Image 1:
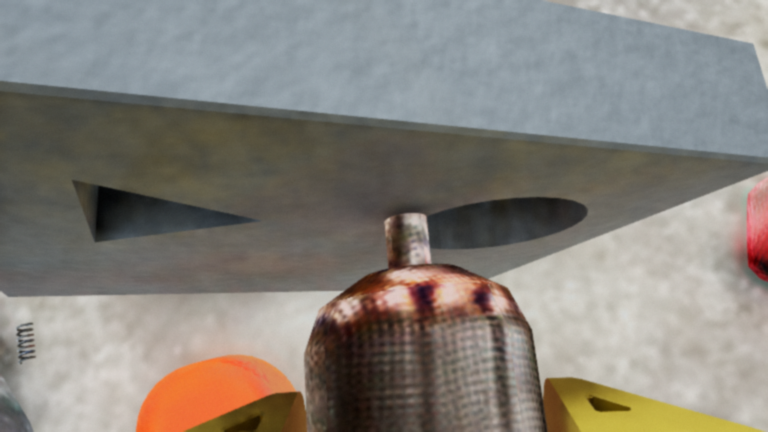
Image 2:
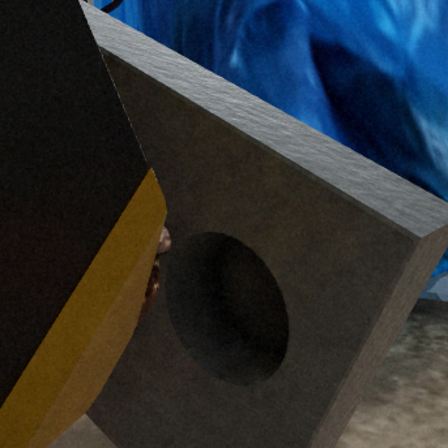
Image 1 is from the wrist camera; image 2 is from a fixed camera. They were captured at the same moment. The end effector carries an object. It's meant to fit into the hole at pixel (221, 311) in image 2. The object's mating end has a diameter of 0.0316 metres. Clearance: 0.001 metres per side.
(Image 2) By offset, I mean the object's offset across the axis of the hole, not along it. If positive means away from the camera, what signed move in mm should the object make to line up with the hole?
-9 mm

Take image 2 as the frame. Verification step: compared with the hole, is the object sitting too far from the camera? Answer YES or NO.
YES

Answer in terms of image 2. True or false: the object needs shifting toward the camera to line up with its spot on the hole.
True

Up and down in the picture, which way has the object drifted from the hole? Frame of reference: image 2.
Up

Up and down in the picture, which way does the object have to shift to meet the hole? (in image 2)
Down
